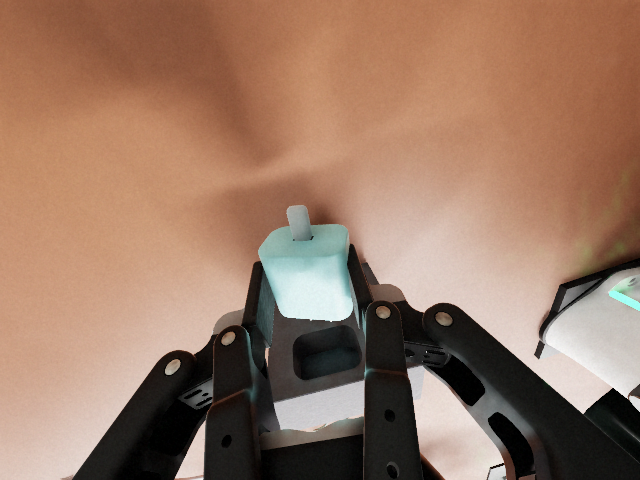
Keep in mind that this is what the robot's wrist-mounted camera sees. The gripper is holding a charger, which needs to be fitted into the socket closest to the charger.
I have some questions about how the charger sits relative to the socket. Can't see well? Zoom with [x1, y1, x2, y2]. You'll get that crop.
[190, 110, 460, 380]
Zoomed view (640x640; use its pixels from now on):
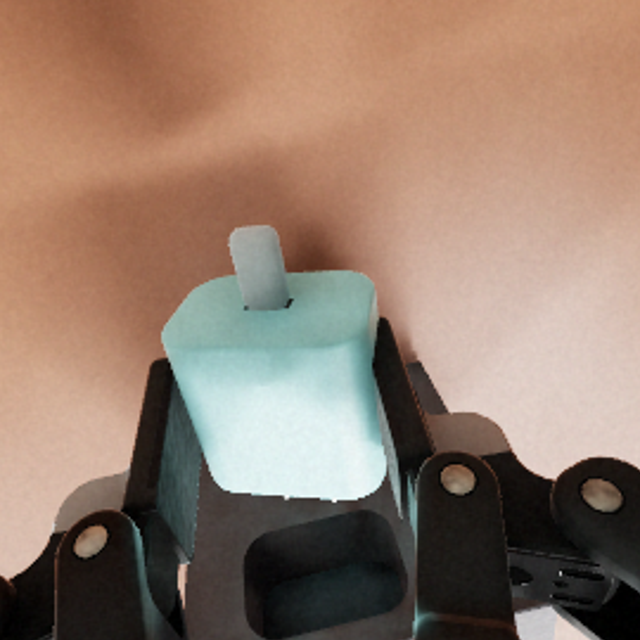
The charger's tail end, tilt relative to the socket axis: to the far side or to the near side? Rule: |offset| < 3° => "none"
none
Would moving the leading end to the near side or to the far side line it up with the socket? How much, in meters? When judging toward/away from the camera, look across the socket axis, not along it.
0.0007 m to the near side
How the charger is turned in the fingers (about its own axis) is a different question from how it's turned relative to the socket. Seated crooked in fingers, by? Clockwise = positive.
+16°
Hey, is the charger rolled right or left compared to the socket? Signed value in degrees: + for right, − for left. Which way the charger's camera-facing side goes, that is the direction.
-21
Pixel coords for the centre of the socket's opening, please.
(322, 568)
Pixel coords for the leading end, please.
(312, 491)
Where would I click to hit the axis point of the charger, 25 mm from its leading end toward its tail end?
(295, 421)
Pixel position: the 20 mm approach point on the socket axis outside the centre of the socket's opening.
(310, 526)
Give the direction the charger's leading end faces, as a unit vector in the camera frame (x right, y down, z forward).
[0.16, 0.85, 0.51]
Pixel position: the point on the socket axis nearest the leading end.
(303, 496)
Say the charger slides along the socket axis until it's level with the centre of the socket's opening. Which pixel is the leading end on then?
(330, 564)
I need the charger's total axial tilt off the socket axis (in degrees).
1
